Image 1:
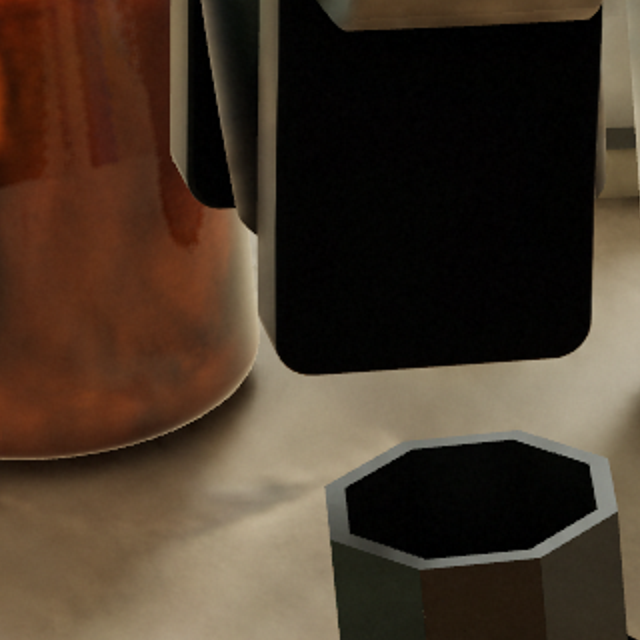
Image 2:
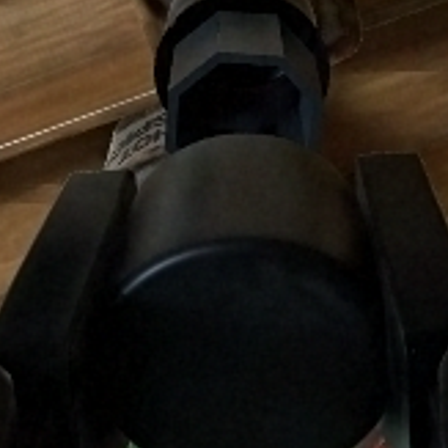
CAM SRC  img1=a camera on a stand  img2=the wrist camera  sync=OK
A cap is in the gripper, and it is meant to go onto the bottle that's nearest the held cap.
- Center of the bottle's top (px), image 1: [469, 498]
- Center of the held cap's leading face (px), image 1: [420, 186]
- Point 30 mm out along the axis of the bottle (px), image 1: [436, 110]
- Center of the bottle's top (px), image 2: [244, 125]
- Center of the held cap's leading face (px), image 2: [246, 240]
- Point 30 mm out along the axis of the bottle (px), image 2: [247, 258]
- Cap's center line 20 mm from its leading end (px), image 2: [245, 369]
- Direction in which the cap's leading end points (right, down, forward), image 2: [-0.02, -0.37, 0.93]
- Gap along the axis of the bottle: 24.4 mm
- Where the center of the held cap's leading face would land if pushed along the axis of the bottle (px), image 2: [243, 136]
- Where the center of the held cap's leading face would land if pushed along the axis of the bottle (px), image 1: [447, 501]

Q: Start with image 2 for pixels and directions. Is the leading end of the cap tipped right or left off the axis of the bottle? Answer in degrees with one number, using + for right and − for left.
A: 1

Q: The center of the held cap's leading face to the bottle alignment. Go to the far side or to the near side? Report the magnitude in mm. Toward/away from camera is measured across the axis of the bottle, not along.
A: Near side, 1.6 mm

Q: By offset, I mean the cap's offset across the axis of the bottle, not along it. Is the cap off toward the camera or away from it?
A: away

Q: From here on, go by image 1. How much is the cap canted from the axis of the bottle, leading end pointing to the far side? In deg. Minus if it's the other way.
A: -1

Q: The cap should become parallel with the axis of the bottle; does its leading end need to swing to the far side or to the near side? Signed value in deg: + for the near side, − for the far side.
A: -1
